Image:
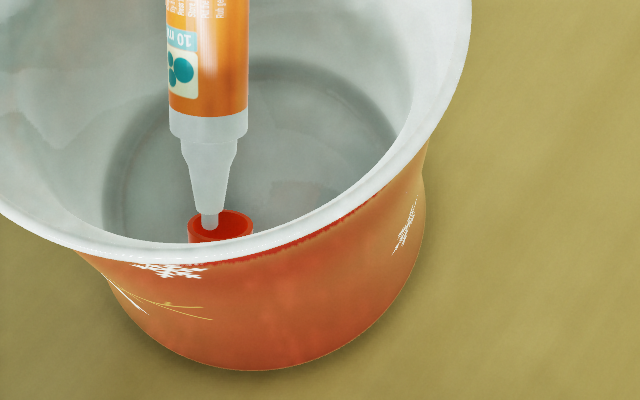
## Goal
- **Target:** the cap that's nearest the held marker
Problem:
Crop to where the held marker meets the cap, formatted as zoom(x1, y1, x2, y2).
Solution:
zoom(140, 120, 290, 270)
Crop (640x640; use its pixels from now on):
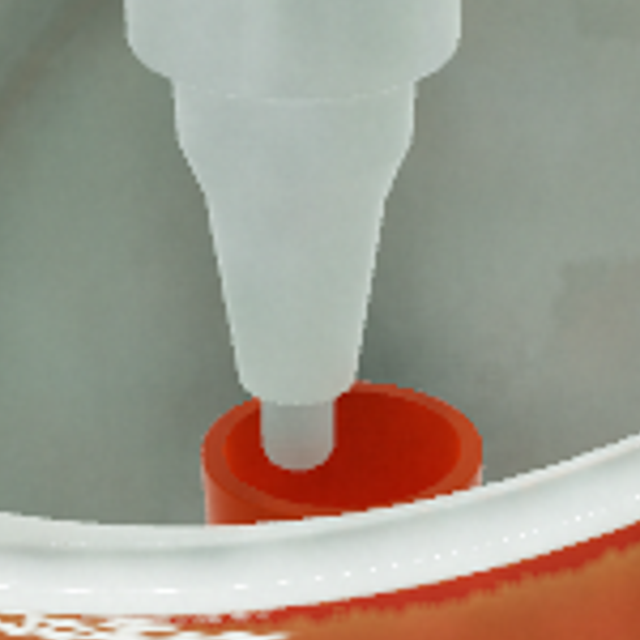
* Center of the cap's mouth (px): [343, 447]
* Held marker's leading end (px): [298, 461]
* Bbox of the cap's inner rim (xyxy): [225, 391, 460, 507]
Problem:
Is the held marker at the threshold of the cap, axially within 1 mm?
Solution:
Yes
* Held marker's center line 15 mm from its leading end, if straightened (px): [295, 208]
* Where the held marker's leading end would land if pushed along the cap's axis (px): [298, 461]
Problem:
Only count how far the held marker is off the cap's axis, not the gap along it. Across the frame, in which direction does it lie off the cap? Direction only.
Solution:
left
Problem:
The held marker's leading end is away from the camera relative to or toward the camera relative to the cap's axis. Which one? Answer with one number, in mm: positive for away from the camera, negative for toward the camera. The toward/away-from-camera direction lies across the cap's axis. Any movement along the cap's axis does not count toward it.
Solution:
-1.5
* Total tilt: 0 degrees
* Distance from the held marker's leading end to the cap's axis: 2.8 mm
